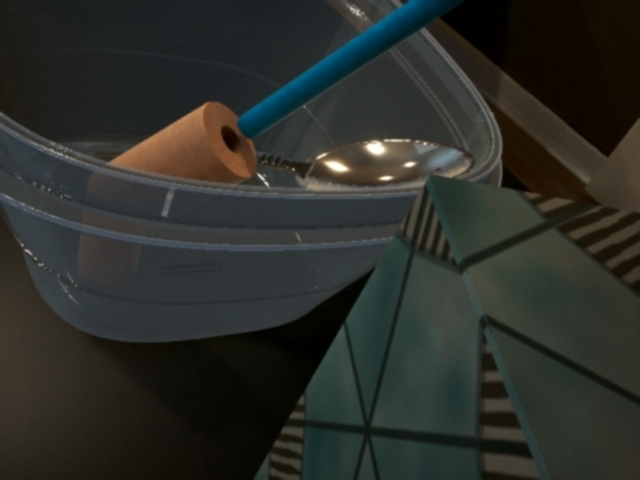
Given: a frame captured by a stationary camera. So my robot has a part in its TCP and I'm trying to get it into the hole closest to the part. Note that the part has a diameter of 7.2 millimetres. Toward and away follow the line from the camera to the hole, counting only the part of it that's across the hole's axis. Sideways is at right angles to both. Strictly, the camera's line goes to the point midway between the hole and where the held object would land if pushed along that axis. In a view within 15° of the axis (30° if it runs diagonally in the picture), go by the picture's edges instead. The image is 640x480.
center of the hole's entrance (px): (231, 139)
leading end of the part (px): (244, 129)
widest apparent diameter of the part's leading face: 26 px
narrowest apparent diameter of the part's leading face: 12 px
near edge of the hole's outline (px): (224, 143)
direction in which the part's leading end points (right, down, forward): [-0.79, 0.41, 0.46]
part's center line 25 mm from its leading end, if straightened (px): (316, 88)
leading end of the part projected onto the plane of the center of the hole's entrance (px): (238, 132)
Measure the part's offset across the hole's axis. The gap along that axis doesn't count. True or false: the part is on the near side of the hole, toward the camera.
False
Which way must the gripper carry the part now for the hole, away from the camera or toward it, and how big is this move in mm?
Toward the camera, 5.7 mm.
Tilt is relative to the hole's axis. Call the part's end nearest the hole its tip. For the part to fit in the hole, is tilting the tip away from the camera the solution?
No
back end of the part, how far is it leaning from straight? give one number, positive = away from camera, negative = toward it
-2°
